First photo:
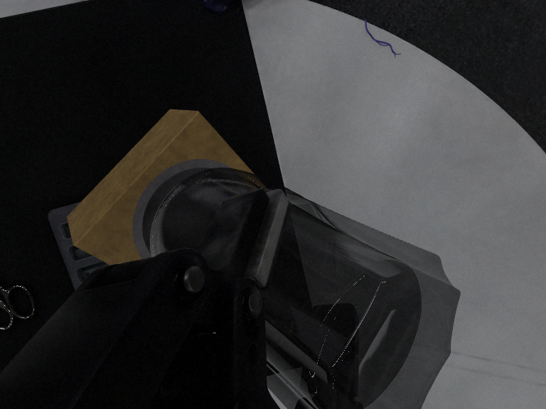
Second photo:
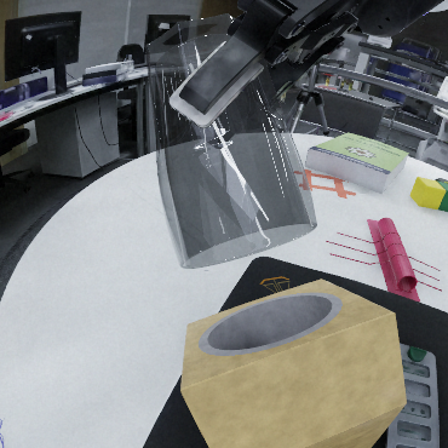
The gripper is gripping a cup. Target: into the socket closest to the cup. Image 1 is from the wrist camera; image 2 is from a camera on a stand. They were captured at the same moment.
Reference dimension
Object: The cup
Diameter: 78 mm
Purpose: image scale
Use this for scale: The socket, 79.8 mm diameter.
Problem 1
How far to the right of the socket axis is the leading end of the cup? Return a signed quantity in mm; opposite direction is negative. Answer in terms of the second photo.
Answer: 1
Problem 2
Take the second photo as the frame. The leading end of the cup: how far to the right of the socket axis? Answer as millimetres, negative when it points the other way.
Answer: 1
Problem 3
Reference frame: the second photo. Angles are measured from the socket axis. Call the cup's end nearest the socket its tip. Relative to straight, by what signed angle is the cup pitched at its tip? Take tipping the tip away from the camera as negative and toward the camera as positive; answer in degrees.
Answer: -4°
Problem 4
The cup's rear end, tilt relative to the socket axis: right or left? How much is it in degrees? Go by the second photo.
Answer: 0 deg
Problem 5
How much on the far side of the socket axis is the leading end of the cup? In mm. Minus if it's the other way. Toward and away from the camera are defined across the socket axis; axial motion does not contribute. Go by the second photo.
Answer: -13
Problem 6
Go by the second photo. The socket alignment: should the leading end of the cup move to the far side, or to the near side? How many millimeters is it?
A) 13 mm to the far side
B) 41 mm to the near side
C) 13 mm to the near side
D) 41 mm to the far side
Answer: A
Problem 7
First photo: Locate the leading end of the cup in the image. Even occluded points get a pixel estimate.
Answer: (219, 233)
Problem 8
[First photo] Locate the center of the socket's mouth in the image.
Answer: (199, 221)
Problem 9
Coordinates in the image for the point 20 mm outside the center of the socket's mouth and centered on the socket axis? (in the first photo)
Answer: (211, 230)
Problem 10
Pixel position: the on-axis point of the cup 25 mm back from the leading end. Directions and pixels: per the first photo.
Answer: (239, 247)
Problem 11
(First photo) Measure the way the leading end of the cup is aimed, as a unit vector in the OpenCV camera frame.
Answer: [-0.56, -0.21, 0.80]
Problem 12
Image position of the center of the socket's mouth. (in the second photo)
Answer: (268, 319)
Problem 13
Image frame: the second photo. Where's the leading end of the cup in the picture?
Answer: (248, 243)
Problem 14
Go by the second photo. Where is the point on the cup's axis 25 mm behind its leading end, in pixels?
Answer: (236, 199)
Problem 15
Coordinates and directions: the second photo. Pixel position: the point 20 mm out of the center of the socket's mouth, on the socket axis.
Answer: (259, 288)
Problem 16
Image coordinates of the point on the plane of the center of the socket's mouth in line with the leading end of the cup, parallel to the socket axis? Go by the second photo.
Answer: (271, 325)
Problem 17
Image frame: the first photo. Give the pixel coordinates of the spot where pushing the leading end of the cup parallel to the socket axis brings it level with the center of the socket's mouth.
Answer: (188, 210)
